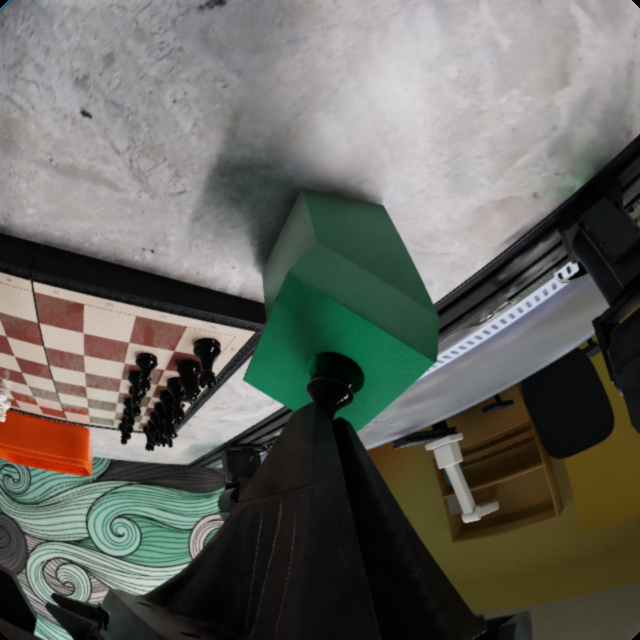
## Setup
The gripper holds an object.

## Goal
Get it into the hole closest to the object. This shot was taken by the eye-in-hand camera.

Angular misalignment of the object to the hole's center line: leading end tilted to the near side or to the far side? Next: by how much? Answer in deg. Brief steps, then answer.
If it were straight, the object would be seen about 49° from end-on
It's seen about 64° from end-on
Its back end leans 64 - 49 = 15° to the far side, so its leading end points to the near side
=> 15° to the near side
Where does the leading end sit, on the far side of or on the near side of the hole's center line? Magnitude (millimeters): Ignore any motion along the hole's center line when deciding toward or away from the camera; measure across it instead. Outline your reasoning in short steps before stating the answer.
Leading end at (332, 382), hole at (335, 374)
Gap along the axis ≈ 3.4 mm
Pushed straight in, it lands at (335, 375)
Its miss has a component of 0.8 px to the far side
Scale that way ≈ 2.0 px/mm
Offset = 0.8 / 2.0 = 0.4 mm
=> 0.4 mm to the far side
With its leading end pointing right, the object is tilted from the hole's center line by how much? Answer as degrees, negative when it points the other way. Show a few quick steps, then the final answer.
Leading end at (332, 382)
10 mm back along its center line: (325, 409)
If it were straight, that would be at (323, 404)
The difference has a component of 4.0 px right
At about 3.18 px/mm, that's 4.0 / 3.18 = 1.3 mm
Its back end leans asin(1.3 / 10) = 7° that way, so its leading end points left
=> -7
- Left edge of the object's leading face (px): (311, 375)
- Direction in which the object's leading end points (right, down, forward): [0.26, -0.76, 0.60]
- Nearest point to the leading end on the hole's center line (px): (332, 381)
